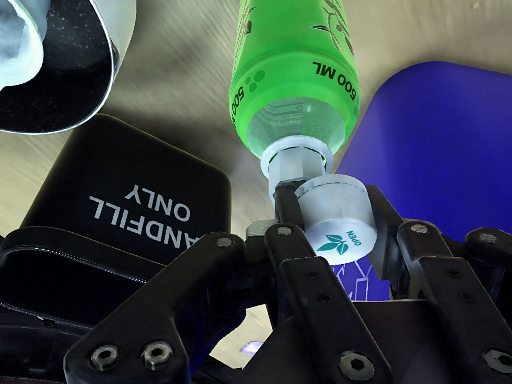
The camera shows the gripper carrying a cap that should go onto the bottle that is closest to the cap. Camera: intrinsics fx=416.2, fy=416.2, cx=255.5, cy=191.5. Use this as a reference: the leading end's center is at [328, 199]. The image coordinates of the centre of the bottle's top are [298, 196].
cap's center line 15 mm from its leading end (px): [334, 231]
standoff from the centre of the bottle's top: 6.8 mm
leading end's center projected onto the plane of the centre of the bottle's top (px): [327, 186]
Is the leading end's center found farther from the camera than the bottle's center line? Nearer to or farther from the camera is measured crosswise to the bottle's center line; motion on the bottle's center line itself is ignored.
no
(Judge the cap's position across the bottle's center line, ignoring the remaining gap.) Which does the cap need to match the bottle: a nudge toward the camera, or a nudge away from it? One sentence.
It needs a nudge away from the camera.
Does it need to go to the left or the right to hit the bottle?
left
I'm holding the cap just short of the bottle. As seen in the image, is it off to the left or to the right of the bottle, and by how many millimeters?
To the right, 11.8 mm
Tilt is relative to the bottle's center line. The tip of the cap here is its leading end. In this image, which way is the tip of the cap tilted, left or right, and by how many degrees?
Left, 3 degrees
